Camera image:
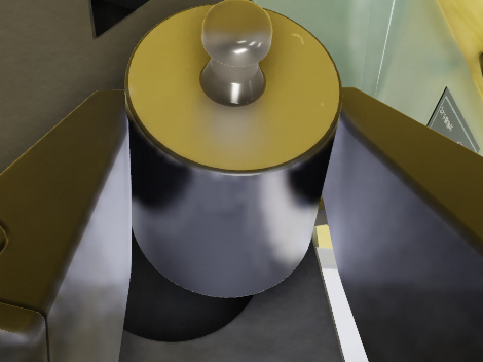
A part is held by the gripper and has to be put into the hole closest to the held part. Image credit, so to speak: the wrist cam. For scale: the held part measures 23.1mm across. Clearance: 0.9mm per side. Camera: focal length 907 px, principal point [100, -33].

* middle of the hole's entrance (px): [168, 239]
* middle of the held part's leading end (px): [220, 211]
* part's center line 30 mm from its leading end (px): [234, 61]
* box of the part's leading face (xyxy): [130, 136, 312, 298]
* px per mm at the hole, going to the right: 7.8
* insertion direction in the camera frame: [0.08, 0.55, 0.83]
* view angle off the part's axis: 30.6 deg
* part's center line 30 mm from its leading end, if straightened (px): [228, 115]
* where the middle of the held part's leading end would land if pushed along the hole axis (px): [220, 218]
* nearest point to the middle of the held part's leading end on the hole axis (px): [168, 233]
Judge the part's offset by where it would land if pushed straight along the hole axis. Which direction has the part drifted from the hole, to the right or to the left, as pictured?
It has drifted to the right.
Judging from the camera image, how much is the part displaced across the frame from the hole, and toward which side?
7 mm toward the right
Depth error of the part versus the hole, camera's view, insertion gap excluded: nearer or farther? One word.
farther
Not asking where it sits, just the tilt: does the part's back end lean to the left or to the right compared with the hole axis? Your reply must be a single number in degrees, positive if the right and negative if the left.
+1.3
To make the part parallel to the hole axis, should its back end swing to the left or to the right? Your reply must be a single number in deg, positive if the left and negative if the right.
+1.3
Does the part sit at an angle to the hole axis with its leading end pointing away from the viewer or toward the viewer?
toward
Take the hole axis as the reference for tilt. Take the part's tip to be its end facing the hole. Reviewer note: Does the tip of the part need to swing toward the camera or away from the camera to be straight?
The tip needs to swing 12.4° away from the camera.
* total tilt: 12.5 deg
